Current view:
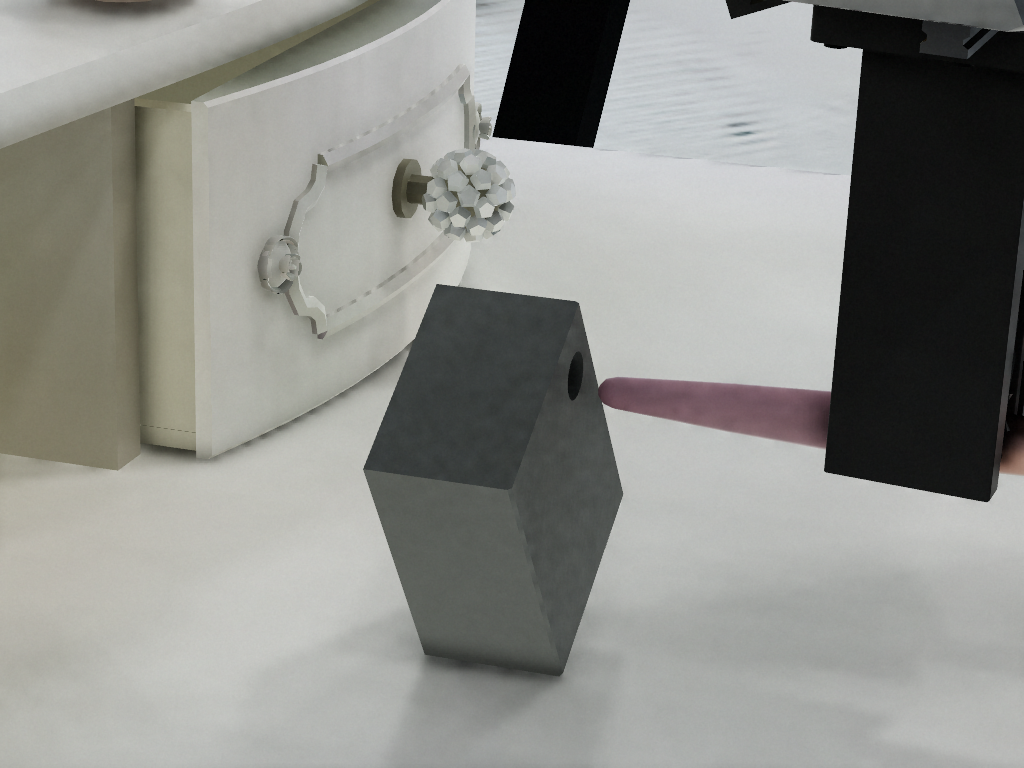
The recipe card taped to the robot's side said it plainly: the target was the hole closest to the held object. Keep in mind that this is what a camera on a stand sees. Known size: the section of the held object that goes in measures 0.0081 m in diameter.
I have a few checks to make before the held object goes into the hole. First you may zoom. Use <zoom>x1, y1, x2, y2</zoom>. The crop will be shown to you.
<zoom>510, 260, 780, 530</zoom>
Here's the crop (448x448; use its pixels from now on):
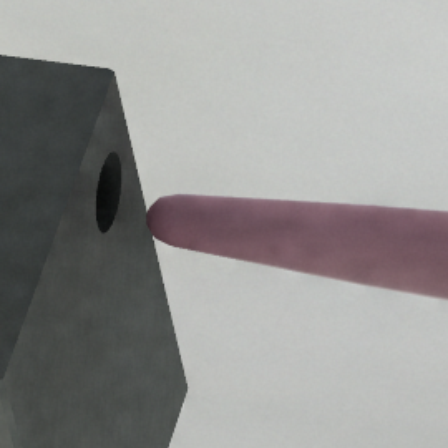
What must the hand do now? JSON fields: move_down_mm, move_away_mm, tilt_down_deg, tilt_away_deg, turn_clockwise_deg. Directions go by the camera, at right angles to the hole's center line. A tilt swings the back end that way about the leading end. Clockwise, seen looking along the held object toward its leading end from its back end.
{"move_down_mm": -2.0, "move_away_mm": -6.8, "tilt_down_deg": 0, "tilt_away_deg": 1, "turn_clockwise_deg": 0}
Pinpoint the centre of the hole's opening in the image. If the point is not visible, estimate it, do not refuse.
[108, 192]
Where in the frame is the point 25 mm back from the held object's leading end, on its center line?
[373, 245]
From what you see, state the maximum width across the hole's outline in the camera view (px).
82 px
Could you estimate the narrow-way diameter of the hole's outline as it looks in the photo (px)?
23 px
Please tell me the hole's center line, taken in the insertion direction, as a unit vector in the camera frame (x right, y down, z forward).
[-0.94, -0.13, 0.31]
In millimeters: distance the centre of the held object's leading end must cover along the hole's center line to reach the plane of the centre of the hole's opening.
3 mm
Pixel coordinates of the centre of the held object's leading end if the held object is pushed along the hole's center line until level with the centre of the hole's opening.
[124, 213]
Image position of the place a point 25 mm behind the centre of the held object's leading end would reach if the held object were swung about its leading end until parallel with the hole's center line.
[374, 246]
